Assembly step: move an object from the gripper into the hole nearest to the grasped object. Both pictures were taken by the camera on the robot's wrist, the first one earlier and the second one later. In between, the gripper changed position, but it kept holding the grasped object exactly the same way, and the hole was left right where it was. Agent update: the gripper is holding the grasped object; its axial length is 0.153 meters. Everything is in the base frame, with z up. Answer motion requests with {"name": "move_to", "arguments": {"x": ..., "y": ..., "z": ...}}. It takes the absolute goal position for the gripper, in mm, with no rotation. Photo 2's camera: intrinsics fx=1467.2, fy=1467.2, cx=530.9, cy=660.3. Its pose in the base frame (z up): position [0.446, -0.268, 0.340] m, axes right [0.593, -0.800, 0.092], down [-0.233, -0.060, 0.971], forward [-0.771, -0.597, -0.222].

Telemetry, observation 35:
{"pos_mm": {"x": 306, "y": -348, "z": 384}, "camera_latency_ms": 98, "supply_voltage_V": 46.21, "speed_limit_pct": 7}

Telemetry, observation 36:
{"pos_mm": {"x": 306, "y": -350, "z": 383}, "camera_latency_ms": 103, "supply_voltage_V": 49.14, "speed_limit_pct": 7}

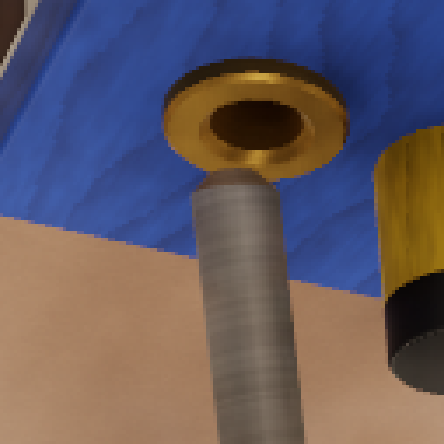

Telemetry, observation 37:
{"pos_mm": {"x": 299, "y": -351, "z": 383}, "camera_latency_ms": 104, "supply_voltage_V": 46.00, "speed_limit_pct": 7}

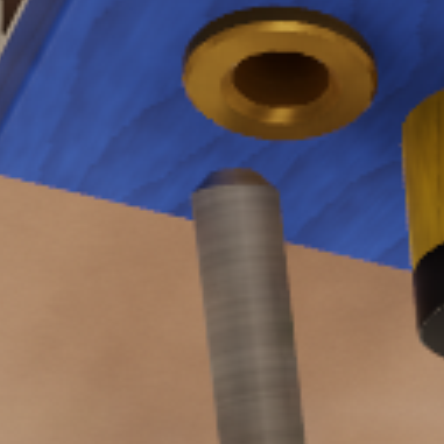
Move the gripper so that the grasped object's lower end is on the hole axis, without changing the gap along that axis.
{"name": "move_to", "arguments": {"x": 307, "y": -352, "z": 383}}
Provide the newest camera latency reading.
104 ms
